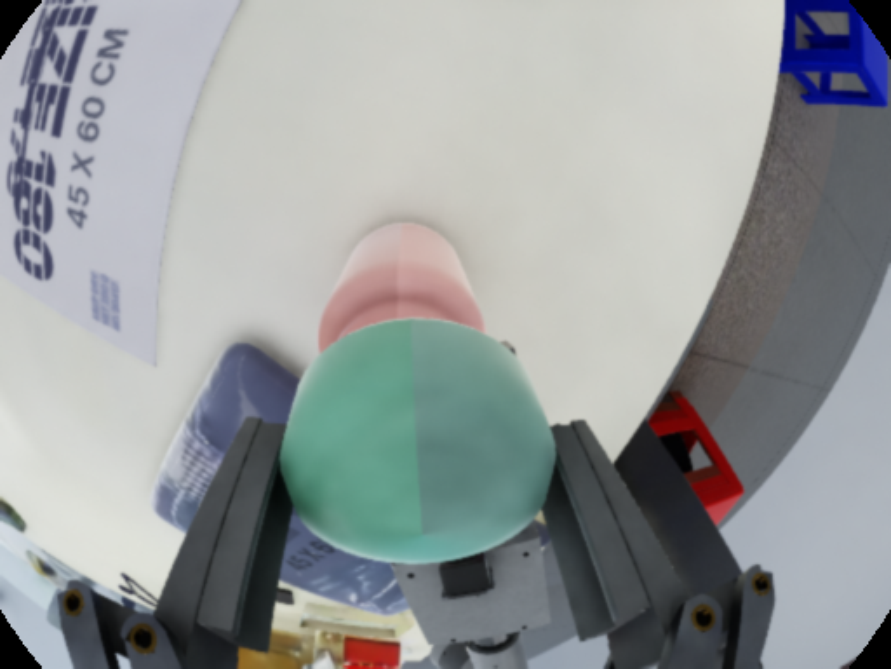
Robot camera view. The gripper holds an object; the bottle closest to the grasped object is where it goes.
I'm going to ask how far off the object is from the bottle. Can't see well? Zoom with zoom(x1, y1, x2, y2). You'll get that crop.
zoom(210, 140, 670, 600)
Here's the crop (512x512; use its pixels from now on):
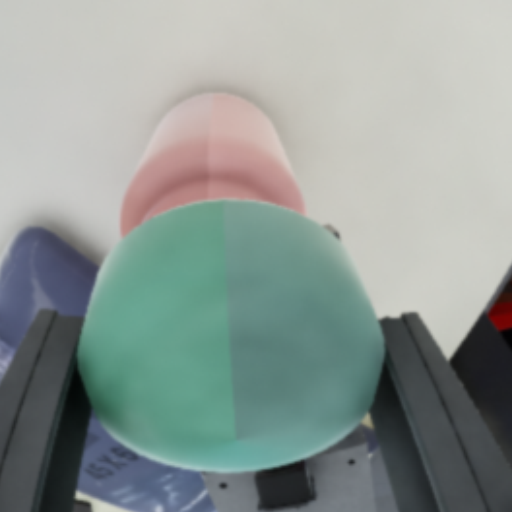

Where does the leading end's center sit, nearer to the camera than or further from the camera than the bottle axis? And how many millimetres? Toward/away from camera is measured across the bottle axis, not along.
8.6 mm nearer

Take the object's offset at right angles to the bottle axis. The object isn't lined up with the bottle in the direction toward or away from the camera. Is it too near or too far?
Too near

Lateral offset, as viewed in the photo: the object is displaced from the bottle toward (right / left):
Right

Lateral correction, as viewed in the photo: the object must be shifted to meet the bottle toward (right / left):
Left
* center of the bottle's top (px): [212, 266]
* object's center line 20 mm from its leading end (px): [231, 365]
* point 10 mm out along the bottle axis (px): [211, 283]
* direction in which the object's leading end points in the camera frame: [-0.10, -0.49, 0.87]
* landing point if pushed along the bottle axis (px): [226, 245]
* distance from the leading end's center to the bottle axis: 10.0 mm
